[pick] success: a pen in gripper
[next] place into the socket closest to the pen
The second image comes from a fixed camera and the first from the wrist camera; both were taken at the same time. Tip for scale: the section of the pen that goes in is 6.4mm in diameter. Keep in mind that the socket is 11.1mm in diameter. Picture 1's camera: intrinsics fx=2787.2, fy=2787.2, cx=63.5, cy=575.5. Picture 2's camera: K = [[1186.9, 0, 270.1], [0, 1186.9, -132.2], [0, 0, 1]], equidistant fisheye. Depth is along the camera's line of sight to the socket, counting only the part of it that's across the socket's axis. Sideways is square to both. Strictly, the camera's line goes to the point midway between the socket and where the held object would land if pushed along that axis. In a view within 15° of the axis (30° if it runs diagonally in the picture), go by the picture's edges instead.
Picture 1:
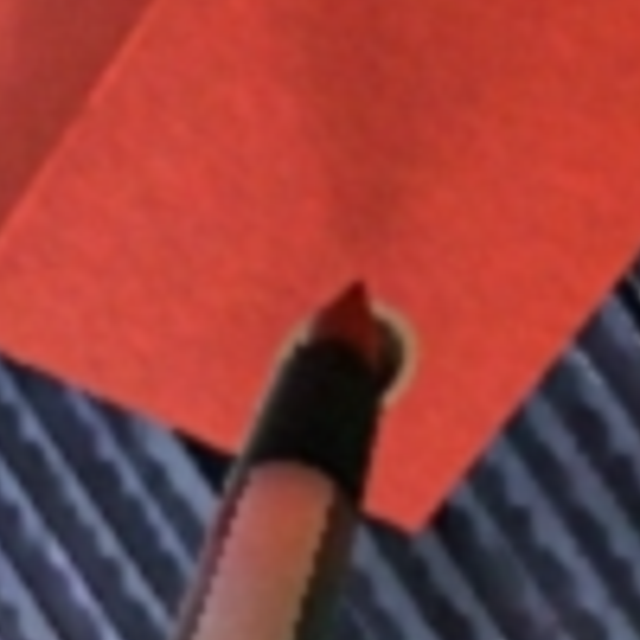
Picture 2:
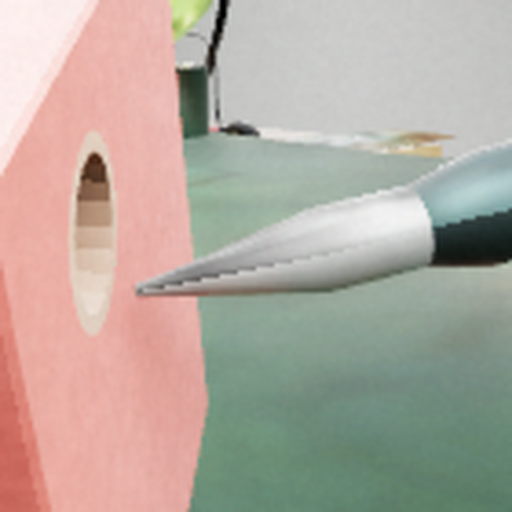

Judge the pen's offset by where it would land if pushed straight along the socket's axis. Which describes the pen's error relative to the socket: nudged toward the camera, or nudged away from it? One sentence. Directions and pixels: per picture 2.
It's nudged away from the camera.

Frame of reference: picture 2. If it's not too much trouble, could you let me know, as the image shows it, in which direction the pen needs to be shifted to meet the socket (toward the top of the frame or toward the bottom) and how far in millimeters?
Toward the top of the frame, 4.1 mm

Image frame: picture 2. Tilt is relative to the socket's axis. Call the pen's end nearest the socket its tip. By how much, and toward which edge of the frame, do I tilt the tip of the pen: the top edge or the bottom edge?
12.6° toward the top edge

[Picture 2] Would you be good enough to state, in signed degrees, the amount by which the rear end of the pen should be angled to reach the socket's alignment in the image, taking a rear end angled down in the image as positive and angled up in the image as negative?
+12.6°

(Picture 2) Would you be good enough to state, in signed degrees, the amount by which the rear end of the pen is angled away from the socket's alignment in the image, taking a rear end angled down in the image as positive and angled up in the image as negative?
-12.6°

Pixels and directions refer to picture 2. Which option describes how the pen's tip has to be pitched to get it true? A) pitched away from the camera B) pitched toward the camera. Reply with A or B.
A

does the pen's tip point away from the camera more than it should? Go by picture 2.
no
